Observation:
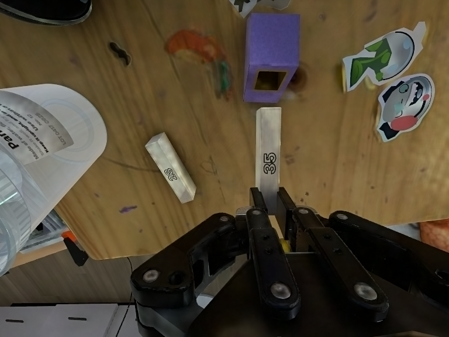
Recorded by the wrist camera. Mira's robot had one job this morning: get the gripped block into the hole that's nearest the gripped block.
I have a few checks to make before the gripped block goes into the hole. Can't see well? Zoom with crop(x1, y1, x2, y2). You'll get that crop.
crop(190, 10, 400, 220)
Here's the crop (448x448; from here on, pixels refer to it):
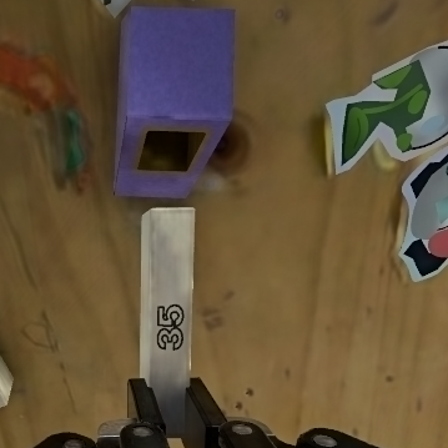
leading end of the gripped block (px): [166, 211]
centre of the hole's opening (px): [168, 152]
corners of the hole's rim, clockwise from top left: [147, 130], [206, 132], [186, 171], [137, 169]
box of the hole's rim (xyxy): [137, 130, 206, 171]
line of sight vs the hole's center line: 65 degrees
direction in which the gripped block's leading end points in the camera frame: [-0.01, -0.99, -0.17]
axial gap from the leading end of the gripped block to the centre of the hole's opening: 18.1 mm
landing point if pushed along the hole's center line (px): [168, 158]

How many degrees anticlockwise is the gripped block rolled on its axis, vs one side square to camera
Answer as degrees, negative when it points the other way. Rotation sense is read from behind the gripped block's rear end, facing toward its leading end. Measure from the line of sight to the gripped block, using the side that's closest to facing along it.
-9

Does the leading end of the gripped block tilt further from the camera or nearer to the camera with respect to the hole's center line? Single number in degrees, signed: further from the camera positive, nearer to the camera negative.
-14

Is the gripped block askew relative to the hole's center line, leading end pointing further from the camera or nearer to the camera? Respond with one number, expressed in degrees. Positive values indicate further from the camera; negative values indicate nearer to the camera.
-14

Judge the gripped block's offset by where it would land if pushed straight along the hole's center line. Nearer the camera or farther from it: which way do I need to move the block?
Nearer the camera.

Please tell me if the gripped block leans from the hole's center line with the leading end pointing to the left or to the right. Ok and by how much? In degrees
left, 1 degree

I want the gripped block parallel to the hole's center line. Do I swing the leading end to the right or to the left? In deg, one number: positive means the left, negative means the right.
-1

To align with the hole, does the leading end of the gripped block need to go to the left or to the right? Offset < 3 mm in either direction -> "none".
none
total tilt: 14 degrees
